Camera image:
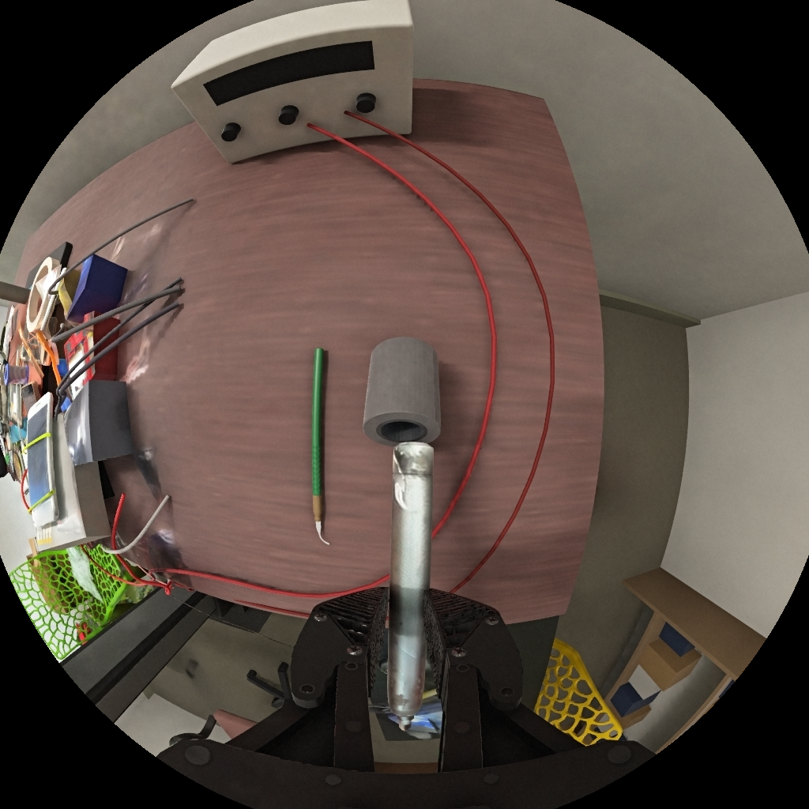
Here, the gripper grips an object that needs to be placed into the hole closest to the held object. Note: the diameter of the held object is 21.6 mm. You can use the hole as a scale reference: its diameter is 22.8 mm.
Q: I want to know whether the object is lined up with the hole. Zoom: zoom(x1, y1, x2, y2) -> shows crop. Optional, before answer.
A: zoom(320, 400, 510, 590)
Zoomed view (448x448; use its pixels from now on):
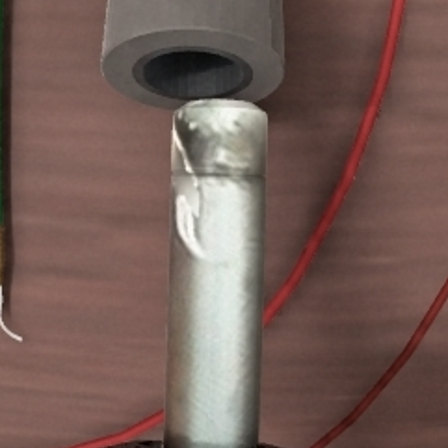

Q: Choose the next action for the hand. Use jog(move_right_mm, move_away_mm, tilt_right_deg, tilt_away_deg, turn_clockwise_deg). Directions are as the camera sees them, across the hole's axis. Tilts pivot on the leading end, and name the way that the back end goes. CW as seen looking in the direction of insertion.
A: jog(-6.5, -6.1, 0, -17, 0)
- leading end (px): [220, 104]
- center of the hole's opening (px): [192, 75]
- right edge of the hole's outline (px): [243, 76]
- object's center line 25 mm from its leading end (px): [218, 213]
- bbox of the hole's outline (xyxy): [142, 50, 243, 96]
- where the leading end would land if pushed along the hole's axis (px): [220, 87]
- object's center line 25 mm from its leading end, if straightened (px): [219, 209]
